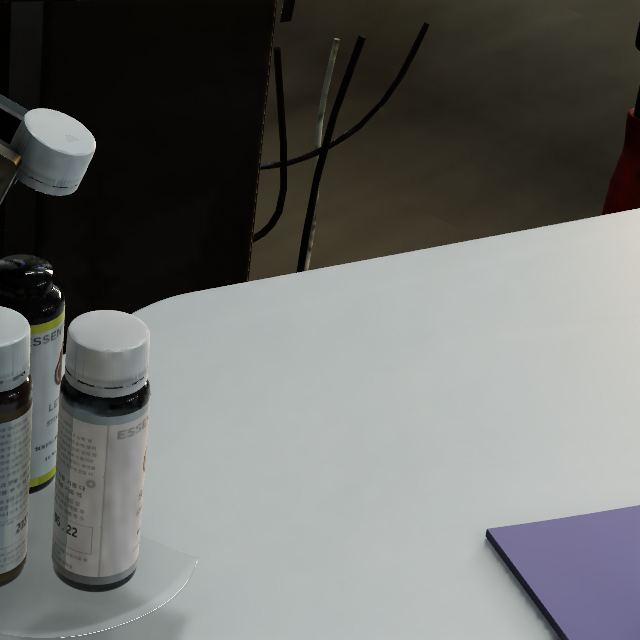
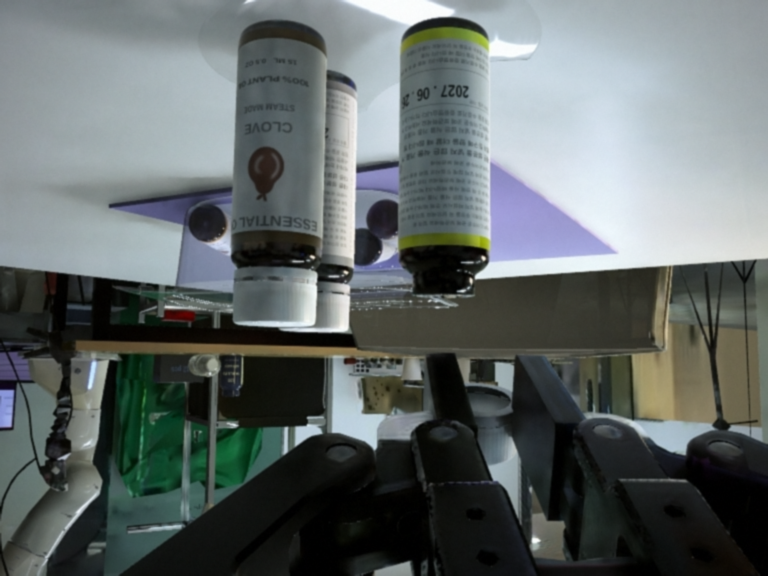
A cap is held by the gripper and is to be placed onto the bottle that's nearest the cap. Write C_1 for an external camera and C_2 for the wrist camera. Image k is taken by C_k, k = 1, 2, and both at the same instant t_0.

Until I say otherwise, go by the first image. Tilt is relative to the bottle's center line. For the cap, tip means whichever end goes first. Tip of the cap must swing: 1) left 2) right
2
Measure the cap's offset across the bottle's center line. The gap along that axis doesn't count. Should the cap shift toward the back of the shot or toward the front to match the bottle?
Toward the front
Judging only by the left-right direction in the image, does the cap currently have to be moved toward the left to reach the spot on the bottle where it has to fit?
Yes
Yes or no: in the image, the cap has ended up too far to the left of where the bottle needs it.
No
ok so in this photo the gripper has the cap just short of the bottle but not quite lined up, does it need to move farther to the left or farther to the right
farther to the left
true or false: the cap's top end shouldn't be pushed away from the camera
false
